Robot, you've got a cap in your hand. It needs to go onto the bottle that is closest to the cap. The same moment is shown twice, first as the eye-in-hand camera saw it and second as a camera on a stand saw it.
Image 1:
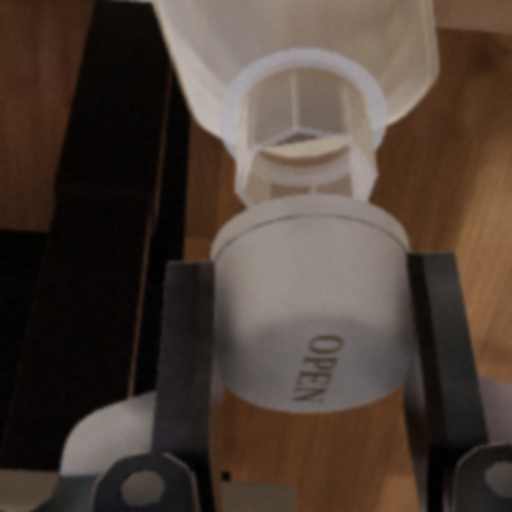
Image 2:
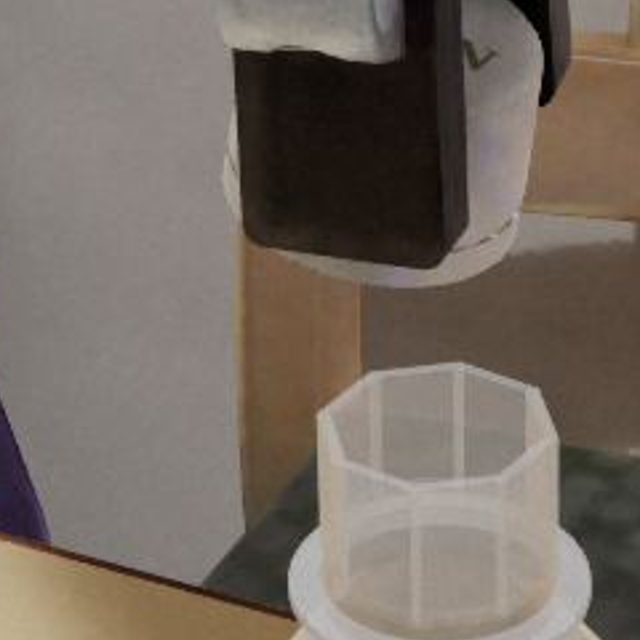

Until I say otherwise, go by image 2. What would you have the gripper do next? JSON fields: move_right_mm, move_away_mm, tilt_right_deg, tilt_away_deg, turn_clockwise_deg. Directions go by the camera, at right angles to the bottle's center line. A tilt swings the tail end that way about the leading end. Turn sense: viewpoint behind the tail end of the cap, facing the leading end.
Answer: {"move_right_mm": 6.6, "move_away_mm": -2.3, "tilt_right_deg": -11, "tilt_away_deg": 3, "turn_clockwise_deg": 0}
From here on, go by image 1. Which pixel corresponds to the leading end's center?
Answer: (309, 254)
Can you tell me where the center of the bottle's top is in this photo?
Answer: (305, 184)
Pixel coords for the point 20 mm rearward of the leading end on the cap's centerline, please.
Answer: (315, 364)
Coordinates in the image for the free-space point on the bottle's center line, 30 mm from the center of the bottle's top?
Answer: (310, 302)
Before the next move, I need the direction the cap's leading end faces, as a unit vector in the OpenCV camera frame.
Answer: [-0.03, -0.83, 0.56]
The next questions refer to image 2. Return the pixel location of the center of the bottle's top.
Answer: (436, 426)
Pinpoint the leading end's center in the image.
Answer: (369, 200)
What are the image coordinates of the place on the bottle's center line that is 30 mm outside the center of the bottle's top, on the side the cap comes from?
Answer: (433, 179)
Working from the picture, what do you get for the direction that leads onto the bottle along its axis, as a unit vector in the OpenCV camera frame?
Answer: [0.05, 0.85, 0.53]
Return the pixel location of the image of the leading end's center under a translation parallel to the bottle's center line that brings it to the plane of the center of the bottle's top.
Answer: (373, 415)
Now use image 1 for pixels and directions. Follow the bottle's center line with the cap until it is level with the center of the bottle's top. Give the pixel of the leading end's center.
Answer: (305, 153)
